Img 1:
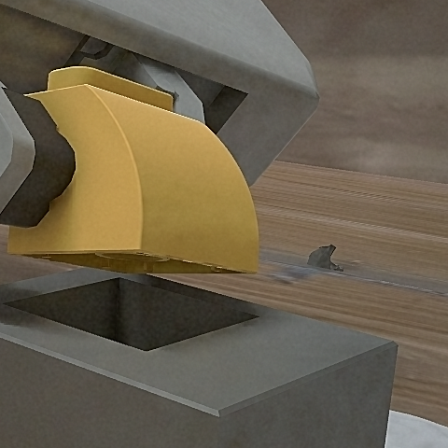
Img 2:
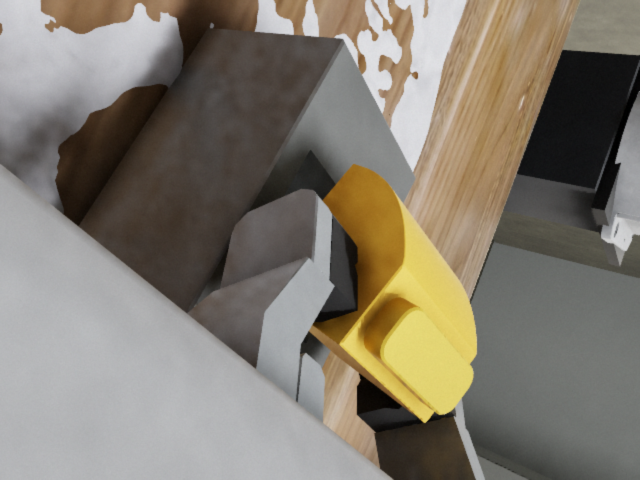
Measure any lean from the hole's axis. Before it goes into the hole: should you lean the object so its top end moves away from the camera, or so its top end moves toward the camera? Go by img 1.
toward

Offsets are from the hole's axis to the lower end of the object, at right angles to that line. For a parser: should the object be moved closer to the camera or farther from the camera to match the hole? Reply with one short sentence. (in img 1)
It should be moved farther from the camera.

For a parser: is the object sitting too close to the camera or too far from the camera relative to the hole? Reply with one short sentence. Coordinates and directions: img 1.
It is too close to the camera.
